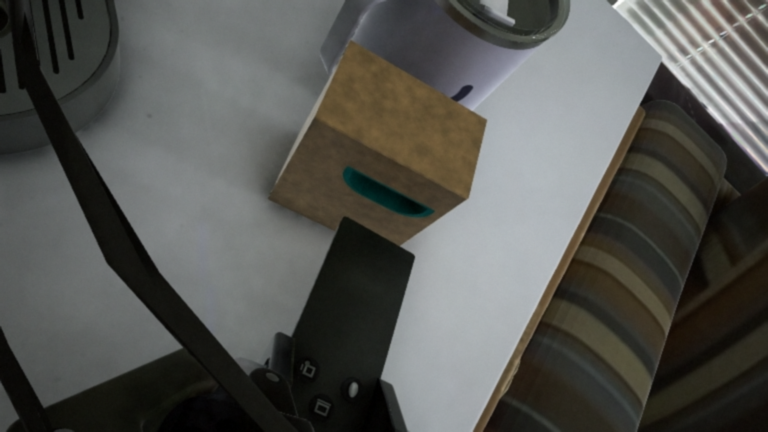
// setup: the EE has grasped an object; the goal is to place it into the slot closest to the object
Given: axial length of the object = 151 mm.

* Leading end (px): [374, 241]
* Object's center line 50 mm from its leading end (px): [339, 338]
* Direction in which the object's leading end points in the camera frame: [0.27, -0.73, 0.63]
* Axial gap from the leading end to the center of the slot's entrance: 18.0 mm
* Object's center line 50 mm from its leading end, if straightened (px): [339, 346]
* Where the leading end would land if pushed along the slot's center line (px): [385, 209]

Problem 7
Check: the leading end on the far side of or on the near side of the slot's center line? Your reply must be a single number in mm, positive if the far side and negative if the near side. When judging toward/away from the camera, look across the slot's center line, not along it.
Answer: +11.1

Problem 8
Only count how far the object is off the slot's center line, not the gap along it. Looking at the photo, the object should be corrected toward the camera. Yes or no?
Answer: Yes

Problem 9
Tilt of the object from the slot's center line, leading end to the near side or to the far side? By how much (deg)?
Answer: Far side, 9.5°
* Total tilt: 9.6°
